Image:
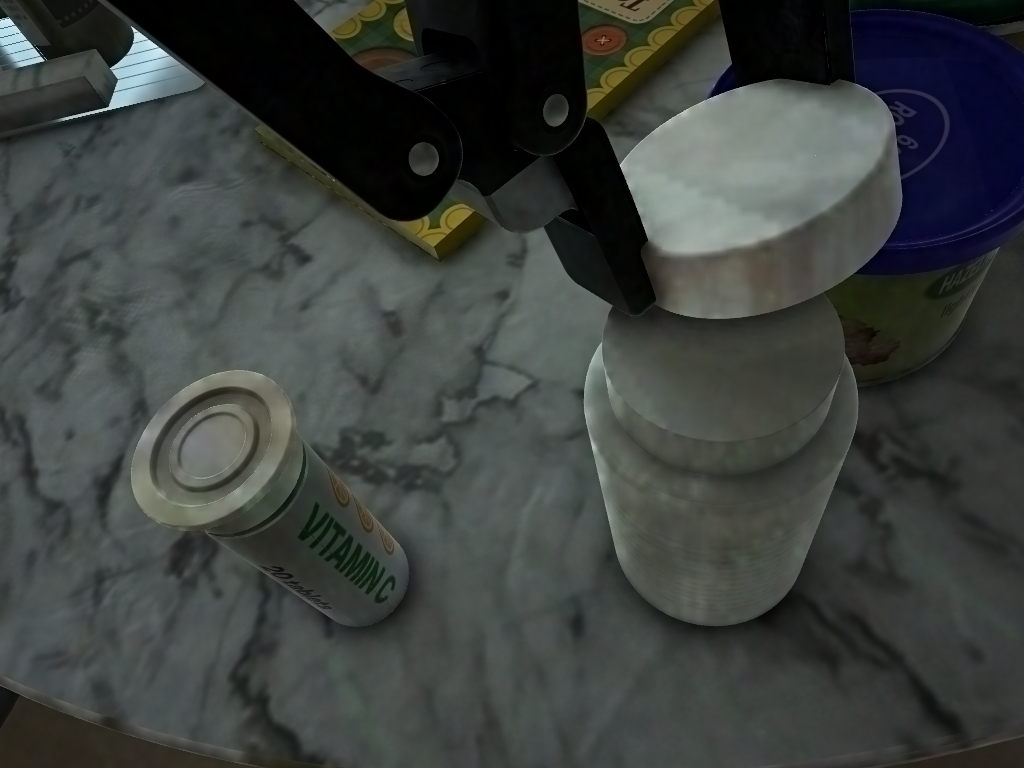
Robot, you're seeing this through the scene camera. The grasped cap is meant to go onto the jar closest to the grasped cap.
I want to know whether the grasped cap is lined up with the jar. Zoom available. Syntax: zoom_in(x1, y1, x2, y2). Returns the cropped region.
zoom_in(494, 30, 1024, 560)
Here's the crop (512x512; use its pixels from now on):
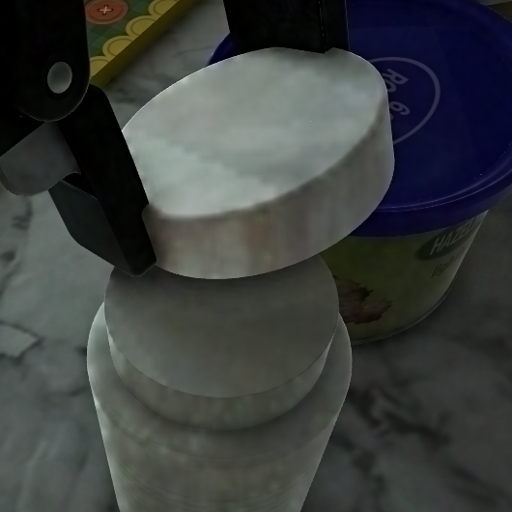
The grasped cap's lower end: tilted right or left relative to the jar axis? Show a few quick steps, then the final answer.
Lower end at [251, 186]
10 mm back along its center line: [239, 141]
If it were straight, that would be at [255, 145]
The difference has a component of 16.5 px left
At about 6.03 px/mm, that's 16.5 / 6.03 = 2.7 mm
Its tail end leans asin(2.7 / 10) = 16° that way, so its lower end points right
Final answer: right
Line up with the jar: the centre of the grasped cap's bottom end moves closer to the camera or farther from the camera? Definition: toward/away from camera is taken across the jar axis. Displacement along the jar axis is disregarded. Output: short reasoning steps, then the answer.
Lower end at [251, 186], jar at [217, 297]
Gap along the axis ≈ 7.5 mm
Pushed straight on, it lands at [248, 213]
Its miss has a component of 84.9 px farther from the camera
Scale that way ≈ 4.23 px/mm
Offset = 84.9 / 4.23 = 20.1 mm
Final answer: closer
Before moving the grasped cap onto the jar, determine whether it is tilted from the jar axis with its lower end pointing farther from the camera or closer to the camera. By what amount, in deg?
8° closer
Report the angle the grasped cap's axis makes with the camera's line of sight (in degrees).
53
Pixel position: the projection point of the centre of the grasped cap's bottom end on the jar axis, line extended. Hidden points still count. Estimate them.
[218, 272]
